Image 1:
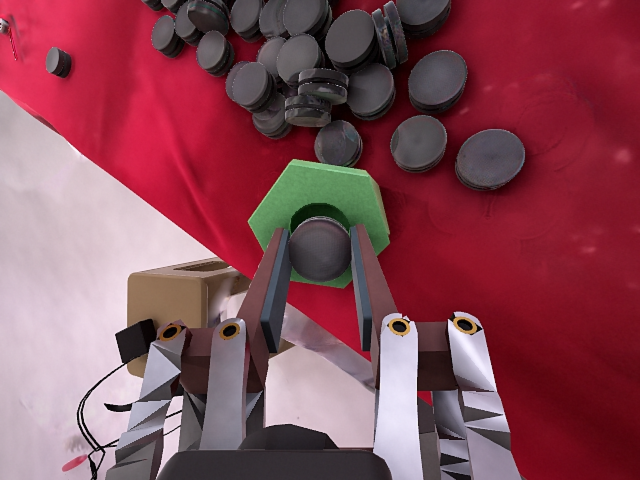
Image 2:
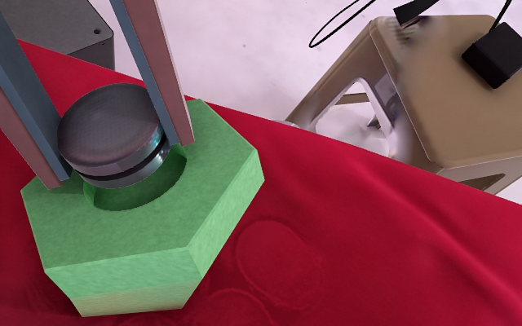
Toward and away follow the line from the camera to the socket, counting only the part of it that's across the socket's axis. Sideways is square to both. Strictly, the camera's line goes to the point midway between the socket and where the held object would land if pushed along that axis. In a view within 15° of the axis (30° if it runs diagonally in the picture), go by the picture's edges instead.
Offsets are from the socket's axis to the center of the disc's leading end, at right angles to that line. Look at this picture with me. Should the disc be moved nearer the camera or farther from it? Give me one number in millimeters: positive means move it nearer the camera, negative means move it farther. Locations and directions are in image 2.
+5.1 mm
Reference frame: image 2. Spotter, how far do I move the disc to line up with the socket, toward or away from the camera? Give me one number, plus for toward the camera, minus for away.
+5.1 mm
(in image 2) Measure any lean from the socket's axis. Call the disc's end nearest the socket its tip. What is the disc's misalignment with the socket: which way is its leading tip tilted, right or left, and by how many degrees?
Right, 4 degrees
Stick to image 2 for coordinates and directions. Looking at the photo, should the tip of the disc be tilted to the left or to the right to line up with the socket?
To the left.
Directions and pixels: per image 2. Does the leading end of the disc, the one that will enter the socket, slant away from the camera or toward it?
away
